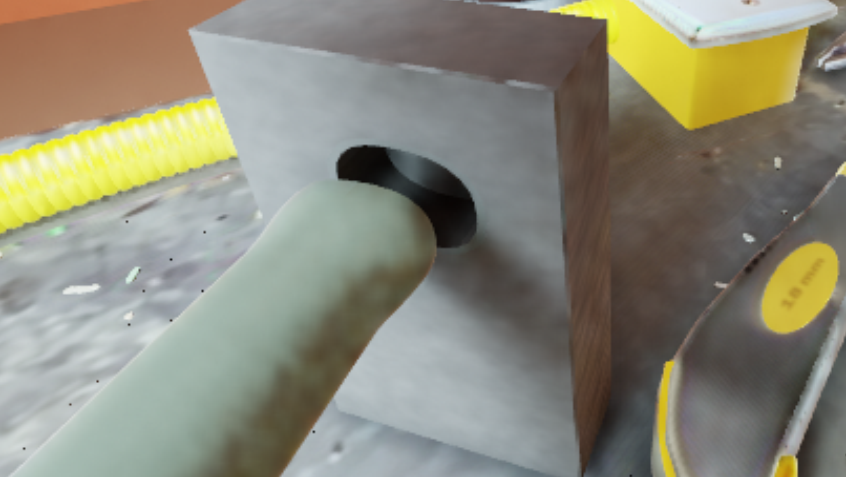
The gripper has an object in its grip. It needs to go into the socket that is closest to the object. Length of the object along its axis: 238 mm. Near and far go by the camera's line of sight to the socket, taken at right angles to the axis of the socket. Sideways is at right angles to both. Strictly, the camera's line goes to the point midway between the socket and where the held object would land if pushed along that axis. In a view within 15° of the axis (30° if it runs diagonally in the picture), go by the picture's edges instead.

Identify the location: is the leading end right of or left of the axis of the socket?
Left
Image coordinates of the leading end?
(372, 223)
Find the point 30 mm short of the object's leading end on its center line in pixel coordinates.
(255, 359)
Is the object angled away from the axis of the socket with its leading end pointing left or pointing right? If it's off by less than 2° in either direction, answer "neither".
neither
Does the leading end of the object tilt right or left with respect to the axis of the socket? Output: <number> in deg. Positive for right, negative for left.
-1
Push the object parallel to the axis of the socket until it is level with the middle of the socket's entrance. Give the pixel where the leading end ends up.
(400, 192)
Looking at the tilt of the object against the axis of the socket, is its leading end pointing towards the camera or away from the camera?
Away
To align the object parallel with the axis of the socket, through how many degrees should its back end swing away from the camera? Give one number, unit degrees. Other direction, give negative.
7
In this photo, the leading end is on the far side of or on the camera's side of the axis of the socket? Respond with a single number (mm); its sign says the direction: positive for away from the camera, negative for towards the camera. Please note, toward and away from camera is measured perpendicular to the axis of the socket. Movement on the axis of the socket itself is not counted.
-0.4
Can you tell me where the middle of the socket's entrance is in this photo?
(405, 198)
